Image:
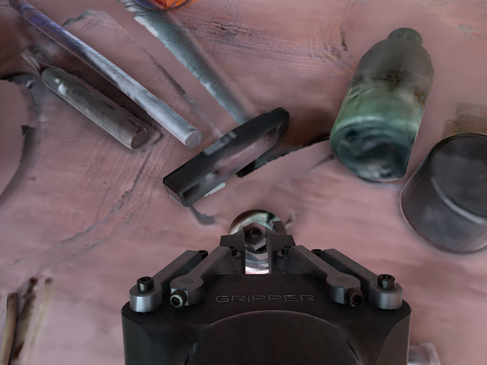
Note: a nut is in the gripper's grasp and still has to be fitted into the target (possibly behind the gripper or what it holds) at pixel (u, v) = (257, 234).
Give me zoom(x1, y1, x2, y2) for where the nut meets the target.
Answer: zoom(220, 200, 320, 300)
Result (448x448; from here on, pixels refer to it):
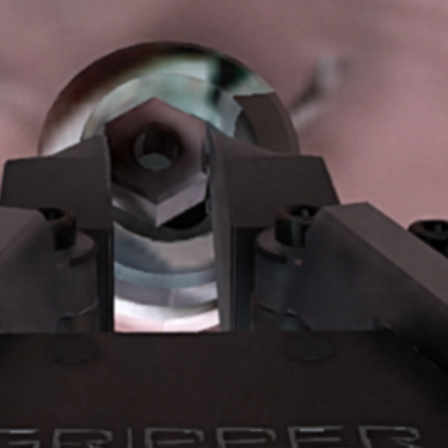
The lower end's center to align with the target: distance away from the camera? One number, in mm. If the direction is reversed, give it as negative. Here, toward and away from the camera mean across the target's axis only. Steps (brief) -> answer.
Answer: Lower end at [154, 175], target at [169, 156]
Gap along the axis ≈ 0.2 mm
Pushed straight in, it lands at [154, 175]
Its miss has a component of 20.3 px nearer to the camera
Scale that way ≈ 6.6 px/mm
Offset = 20.3 / 6.6 = 3.1 mm
Answer: 3.1
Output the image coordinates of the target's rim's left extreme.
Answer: [80, 151]
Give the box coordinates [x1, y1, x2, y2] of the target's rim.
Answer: [80, 75, 258, 241]
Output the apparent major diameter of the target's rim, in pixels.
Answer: 178 px
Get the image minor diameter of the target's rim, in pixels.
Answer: 164 px
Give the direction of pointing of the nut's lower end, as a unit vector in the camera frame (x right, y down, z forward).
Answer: [0.01, 0.51, 0.86]
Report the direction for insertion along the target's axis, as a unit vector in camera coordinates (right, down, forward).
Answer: [0.01, 0.51, 0.86]
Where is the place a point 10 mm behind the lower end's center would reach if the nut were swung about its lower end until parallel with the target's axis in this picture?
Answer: [155, 147]
